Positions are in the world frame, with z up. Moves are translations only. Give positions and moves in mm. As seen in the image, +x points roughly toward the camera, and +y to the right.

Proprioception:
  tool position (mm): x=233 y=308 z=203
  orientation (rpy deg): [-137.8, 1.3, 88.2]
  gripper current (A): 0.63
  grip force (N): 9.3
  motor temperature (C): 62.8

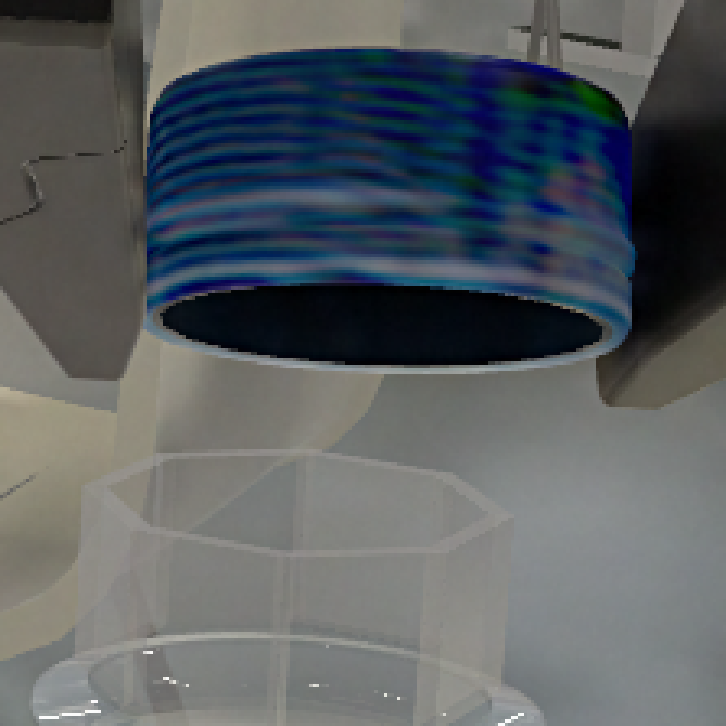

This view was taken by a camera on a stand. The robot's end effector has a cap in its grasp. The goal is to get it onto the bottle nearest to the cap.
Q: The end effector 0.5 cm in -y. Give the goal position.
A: x=233 y=303 z=203
